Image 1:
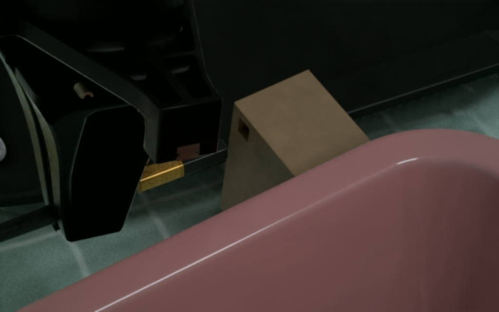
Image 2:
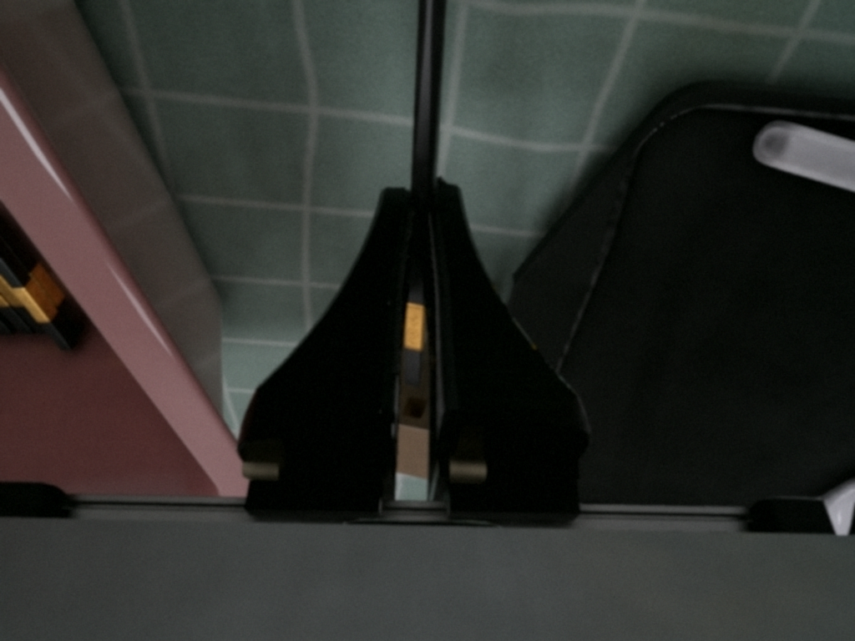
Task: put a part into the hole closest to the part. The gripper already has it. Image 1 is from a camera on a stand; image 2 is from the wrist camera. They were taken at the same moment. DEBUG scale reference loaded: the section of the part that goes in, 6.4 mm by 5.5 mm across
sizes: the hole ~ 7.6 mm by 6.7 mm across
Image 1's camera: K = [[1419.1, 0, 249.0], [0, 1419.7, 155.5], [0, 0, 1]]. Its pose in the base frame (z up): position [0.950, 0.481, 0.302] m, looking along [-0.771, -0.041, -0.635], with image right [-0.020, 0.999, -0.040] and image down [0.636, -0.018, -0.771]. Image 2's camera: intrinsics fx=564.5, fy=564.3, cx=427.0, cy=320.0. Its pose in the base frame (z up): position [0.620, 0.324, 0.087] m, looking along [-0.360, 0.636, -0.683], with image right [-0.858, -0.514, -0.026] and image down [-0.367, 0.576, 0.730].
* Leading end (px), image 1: (225, 148)
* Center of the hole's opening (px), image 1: (243, 129)
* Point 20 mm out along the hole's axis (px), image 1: (197, 150)
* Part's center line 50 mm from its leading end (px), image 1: (98, 196)
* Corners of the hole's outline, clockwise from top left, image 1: (239, 116), (249, 129), (247, 142), (237, 130)
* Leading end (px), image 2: (413, 379)
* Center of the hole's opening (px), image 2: (414, 407)
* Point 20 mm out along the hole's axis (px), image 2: (408, 369)
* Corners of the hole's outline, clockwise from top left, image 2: (408, 396), (427, 399), (421, 419), (401, 415)
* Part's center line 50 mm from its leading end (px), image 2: (420, 257)
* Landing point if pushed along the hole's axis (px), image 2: (416, 394)
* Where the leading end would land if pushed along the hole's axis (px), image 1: (243, 140)
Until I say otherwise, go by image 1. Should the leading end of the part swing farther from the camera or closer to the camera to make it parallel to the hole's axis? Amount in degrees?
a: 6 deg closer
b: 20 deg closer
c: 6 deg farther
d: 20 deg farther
c
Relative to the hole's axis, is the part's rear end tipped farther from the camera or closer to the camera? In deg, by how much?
Farther, 6 deg
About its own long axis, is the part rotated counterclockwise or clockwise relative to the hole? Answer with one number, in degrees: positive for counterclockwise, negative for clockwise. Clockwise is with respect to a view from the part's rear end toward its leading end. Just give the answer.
2
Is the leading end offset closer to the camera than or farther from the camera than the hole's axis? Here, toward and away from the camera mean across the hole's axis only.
Farther
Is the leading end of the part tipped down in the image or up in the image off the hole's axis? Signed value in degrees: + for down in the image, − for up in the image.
4
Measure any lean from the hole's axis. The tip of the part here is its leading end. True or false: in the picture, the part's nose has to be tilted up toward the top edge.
True
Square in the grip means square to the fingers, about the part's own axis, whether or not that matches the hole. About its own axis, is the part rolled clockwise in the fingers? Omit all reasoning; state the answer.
Yes
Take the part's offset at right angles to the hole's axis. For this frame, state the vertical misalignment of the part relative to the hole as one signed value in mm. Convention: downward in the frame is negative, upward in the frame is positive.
-3.6 mm
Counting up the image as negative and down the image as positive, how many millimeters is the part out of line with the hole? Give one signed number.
+3.6 mm
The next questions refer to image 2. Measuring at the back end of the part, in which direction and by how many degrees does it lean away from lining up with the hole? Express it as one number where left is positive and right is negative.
-7°
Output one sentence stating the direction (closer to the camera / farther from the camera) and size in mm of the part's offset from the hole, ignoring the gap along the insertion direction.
The part is 5.1 mm farther from the camera.
